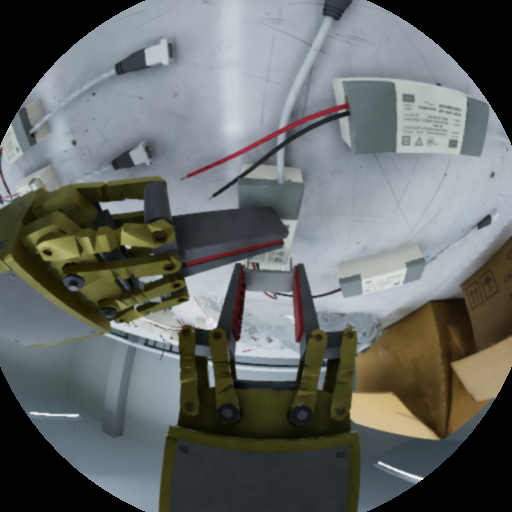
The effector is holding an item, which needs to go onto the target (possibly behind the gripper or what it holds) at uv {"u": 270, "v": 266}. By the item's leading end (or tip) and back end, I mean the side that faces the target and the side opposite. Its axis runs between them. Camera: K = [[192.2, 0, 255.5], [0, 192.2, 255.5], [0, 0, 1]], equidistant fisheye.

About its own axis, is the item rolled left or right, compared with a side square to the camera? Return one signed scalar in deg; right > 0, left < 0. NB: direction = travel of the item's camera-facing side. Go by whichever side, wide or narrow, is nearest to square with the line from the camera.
-0.7
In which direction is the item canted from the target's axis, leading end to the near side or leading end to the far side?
far side
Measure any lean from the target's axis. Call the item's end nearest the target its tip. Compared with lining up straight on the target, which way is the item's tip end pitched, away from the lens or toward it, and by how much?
Away from the lens, 10.5°
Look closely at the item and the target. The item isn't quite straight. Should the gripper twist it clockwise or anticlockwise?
clockwise
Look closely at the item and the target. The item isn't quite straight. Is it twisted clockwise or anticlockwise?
anticlockwise
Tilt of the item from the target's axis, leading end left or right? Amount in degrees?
left, 0.6°
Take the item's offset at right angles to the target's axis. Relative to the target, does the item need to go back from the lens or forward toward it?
Back from the lens, 9.1 mm.
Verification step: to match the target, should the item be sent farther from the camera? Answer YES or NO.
YES
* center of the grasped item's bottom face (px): (269, 266)
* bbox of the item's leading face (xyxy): [247, 256, 291, 275]
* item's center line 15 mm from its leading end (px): (269, 279)
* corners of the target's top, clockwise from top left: (259, 261), (282, 262), (280, 270), (259, 268)
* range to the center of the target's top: 17.4 cm
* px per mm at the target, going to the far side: 0.6
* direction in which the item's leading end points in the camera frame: [0.08, -0.69, 0.72]
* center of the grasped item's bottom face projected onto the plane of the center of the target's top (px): (269, 260)
